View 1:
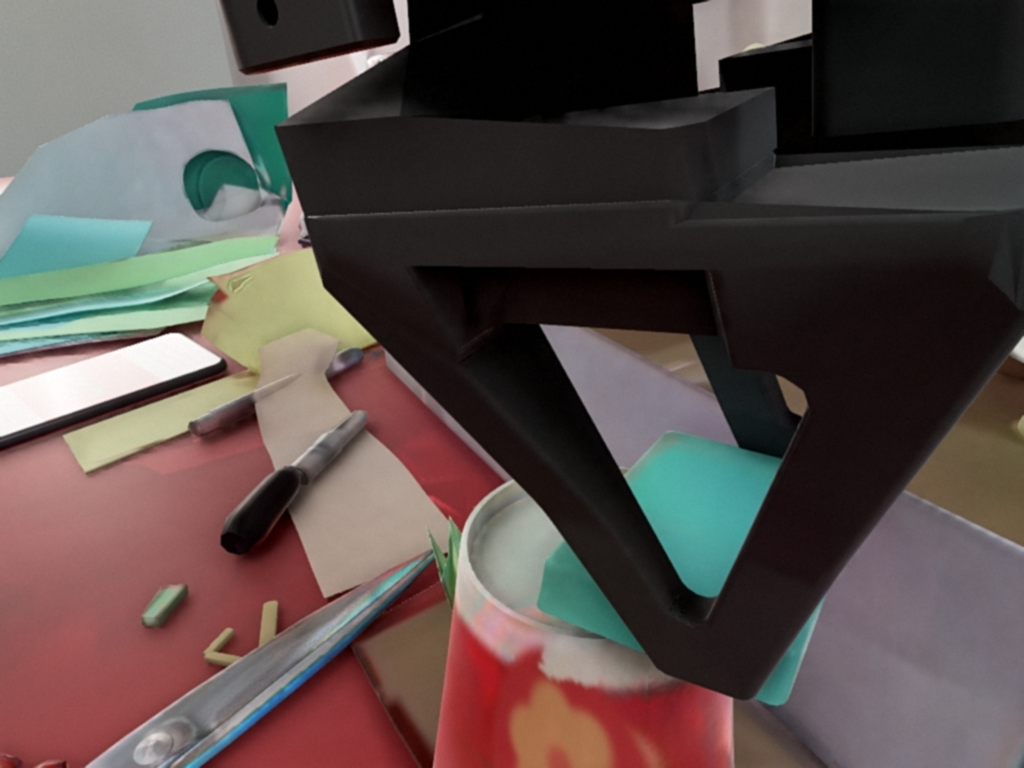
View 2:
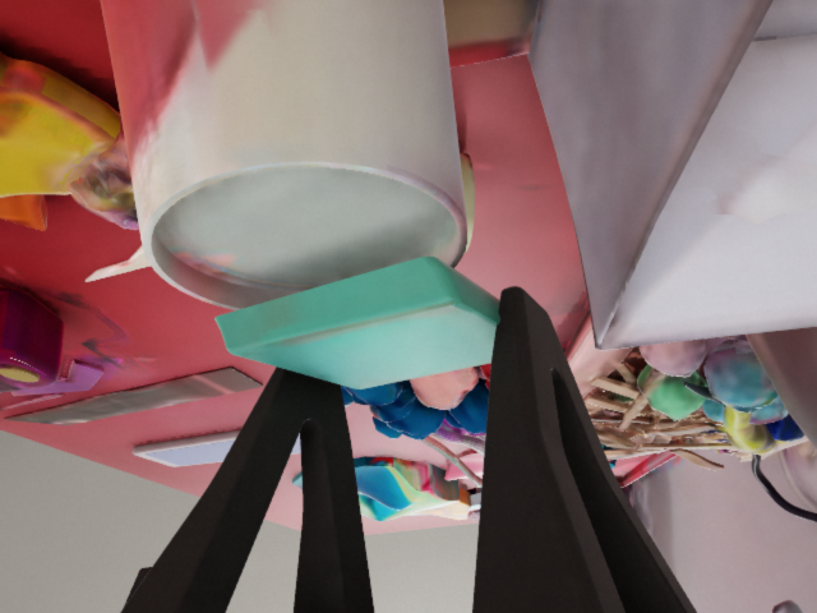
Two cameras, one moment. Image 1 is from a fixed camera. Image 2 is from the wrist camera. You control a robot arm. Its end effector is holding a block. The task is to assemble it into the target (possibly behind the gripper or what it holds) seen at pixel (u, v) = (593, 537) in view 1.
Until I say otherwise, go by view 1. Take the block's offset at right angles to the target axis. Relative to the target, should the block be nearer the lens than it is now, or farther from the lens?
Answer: Farther

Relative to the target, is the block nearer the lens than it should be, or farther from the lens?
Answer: Nearer

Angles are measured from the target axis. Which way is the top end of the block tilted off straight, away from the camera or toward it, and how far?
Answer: Toward the camera, 2 degrees

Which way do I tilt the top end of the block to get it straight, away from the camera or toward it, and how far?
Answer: Away from the camera, 2 degrees

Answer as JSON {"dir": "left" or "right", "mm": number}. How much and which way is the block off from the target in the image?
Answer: {"dir": "right", "mm": 19.5}

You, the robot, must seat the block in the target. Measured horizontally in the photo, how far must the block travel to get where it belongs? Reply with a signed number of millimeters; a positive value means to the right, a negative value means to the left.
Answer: -19.5 mm
